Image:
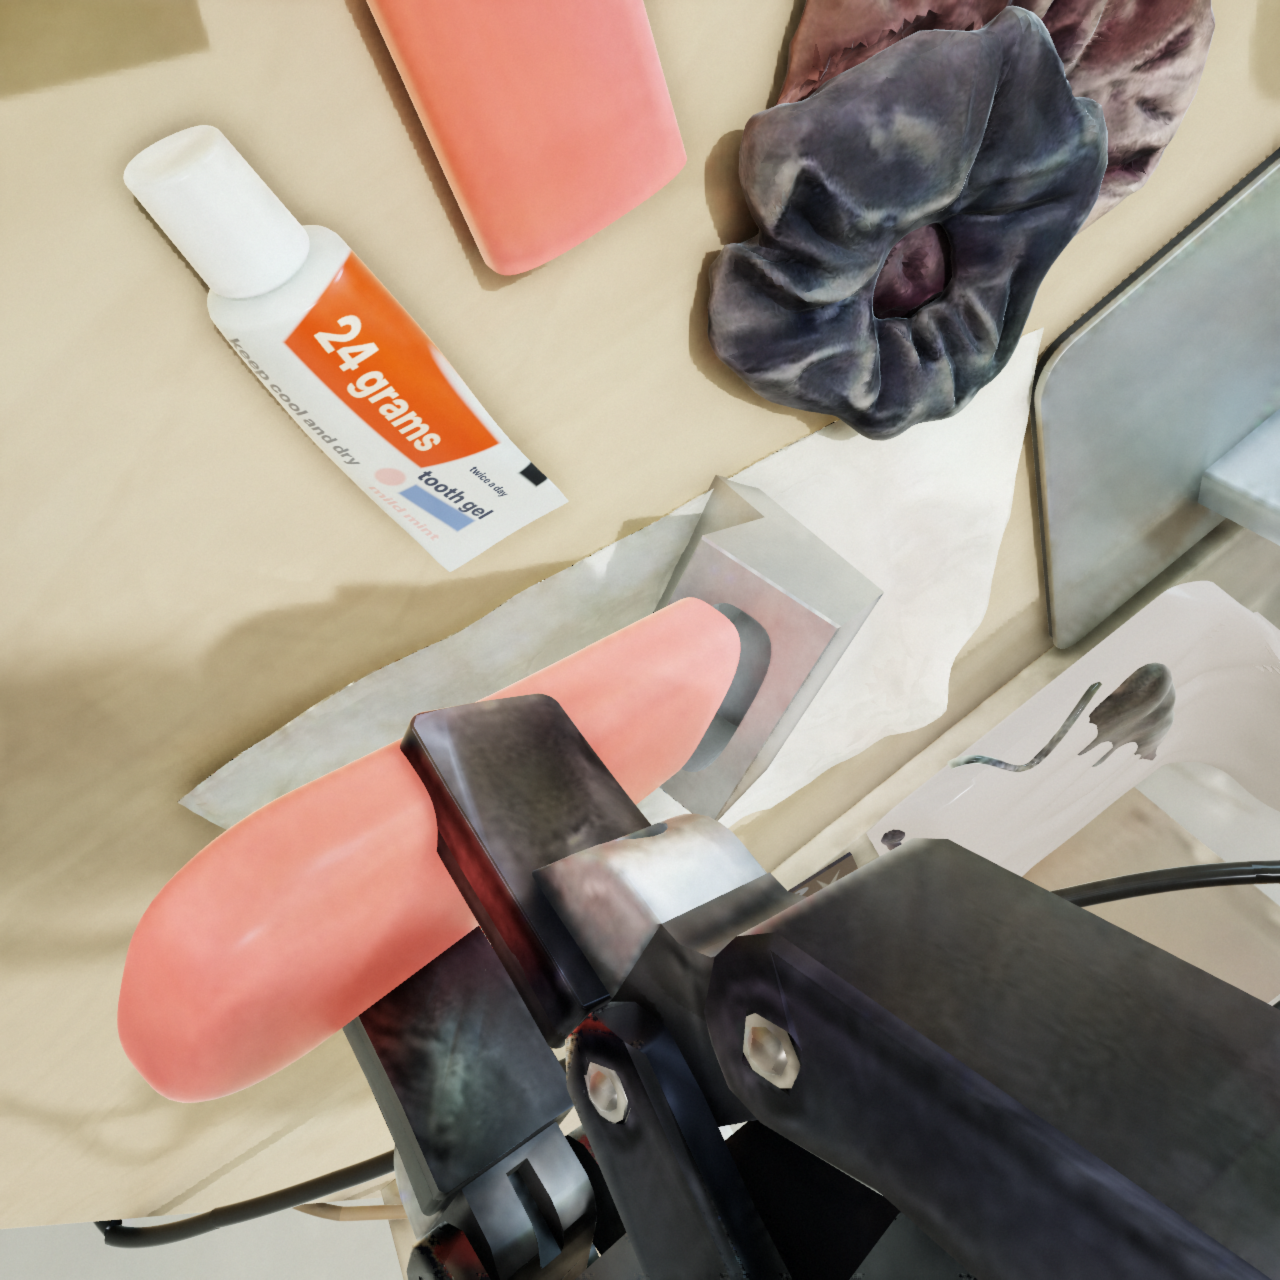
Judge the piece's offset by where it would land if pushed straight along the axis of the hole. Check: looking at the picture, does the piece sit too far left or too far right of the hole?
Too far right

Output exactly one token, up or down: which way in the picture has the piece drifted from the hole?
up

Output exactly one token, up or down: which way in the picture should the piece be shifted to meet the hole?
down

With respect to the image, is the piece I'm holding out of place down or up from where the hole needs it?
up
